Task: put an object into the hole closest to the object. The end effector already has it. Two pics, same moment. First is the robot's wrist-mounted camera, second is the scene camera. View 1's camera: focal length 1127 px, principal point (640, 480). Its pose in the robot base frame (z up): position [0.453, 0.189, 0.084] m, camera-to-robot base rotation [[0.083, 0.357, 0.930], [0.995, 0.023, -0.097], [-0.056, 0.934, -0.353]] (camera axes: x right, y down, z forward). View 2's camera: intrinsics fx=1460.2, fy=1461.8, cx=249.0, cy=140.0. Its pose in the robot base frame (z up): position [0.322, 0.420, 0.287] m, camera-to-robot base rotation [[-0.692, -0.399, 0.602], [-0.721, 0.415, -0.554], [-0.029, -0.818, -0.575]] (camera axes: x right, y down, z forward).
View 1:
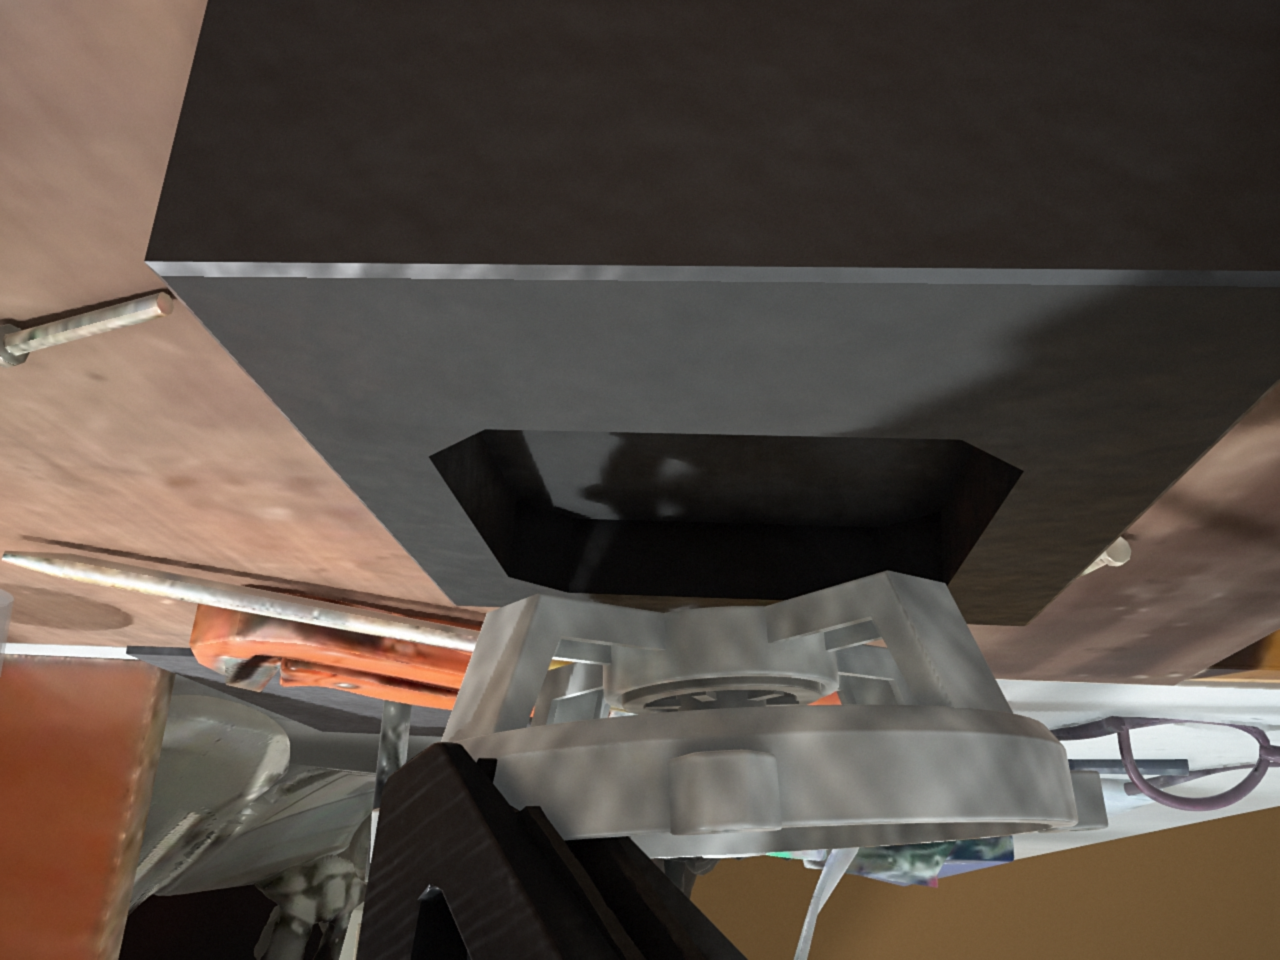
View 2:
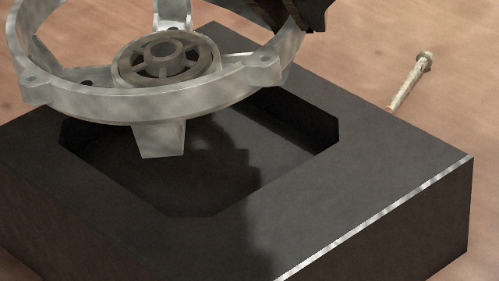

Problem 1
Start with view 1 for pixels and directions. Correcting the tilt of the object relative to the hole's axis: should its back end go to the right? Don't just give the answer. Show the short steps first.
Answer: Leading end at (716, 633)
20 mm back along its center line: (726, 776)
If it were straight, that would be at (712, 776)
The difference has a component of 14.5 px to the right
At about 7.31 px/mm, that's 14.5 / 7.31 = 2.0 mm
Its back end leans asin(2.0 / 20) = 6° that way, so its leading end points to the left
So: no
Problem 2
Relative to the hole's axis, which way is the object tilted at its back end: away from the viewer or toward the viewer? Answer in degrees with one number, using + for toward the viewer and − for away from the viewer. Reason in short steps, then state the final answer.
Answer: Leading end at (716, 633)
20 mm back along its center line: (726, 776)
If it were straight, that would be at (712, 776)
The difference has a component of 0.2 px away from the viewer
At about 0.81 px/mm, that's 0.2 / 0.81 = 0.2 mm
Its back end leans asin(0.2 / 20) = 1° that way, so its leading end points toward the viewer
So: -1
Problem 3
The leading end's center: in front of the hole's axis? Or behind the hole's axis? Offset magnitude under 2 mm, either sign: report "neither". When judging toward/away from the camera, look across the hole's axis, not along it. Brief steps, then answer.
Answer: View 1: leading end at (716, 633), hole at (720, 533)
View 2: leading end at (169, 83), hole at (199, 130)
Let g be the gap along the axis, d the offset away from view 1's camera, and s the offset to the right in view 1
s ≈ -0.1 mm
In view 1 it looks 14.3 mm out along the axis: 0.95 g + 0.31 d = 14.3
In view 2 it looks -8.2 mm across the axis (right is positive): -0.63 d - 0.78 s = -8.2
Solving: g = 10.8 mm, d = 13.1 mm
So: behind
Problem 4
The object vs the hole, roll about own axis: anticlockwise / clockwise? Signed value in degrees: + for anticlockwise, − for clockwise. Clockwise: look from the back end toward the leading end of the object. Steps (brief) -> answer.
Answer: Across its leading end, its midline runs from (514, 646) to (924, 620)
Matched to the hole, that would run from (514, 645) to (923, 620)
So it's rolled about 1° anticlockwise
So: +1
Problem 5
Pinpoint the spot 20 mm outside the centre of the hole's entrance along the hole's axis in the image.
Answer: (716, 680)
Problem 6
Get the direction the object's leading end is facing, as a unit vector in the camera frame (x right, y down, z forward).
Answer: [-0.04, -0.94, 0.34]
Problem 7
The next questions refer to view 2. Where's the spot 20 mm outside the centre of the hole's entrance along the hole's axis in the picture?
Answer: (195, 75)
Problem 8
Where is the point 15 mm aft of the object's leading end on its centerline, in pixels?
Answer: (162, 43)
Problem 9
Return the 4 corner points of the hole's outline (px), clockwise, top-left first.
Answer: (40, 132), (207, 47), (358, 129), (189, 230)
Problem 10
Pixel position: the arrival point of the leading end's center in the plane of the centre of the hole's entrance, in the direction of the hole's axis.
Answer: (171, 113)
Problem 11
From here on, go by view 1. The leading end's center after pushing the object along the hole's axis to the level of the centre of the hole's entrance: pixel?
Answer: (719, 561)
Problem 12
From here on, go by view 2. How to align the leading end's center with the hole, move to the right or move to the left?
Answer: right
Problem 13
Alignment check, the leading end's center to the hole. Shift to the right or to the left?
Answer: right
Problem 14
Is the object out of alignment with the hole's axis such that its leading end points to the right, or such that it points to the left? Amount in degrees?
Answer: 5° right
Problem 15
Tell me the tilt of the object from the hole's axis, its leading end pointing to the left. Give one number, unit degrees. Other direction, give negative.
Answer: -5
